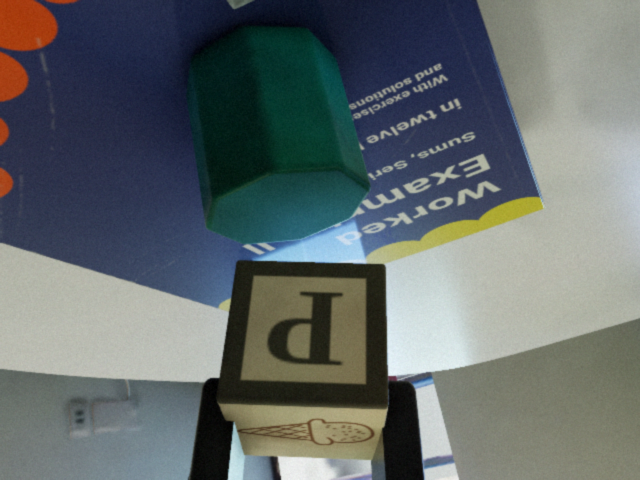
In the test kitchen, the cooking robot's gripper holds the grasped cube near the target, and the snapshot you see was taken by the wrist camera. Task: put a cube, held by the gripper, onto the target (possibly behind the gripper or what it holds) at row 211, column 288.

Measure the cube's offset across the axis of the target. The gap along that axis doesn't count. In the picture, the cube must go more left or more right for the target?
More left
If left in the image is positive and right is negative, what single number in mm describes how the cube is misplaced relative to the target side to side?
-1.4 mm
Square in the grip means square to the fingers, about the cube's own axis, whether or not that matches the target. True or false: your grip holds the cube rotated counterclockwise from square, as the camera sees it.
True
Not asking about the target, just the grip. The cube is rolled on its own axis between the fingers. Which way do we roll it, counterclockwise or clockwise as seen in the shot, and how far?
Clockwise, 2°
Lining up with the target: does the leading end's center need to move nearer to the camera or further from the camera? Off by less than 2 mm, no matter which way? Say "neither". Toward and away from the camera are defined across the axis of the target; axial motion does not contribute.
further
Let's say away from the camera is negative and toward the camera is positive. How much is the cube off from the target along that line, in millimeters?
+8.5 mm
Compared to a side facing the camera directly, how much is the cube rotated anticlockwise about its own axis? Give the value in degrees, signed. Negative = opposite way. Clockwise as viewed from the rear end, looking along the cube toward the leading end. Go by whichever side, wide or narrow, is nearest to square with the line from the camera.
3
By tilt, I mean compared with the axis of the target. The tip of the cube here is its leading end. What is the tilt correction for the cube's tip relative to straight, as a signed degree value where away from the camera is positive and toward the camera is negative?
-14°
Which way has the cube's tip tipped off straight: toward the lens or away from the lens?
Away from the lens, by 14°.
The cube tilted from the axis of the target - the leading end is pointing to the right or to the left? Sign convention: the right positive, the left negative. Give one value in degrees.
13
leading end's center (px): (313, 300)
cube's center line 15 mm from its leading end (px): (309, 366)
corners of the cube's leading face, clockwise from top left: (236, 258), (386, 262), (377, 336), (253, 332)
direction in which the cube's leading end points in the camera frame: [0.04, -0.81, 0.58]
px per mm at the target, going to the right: 4.1
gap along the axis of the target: 26.0 mm
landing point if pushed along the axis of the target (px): (291, 194)
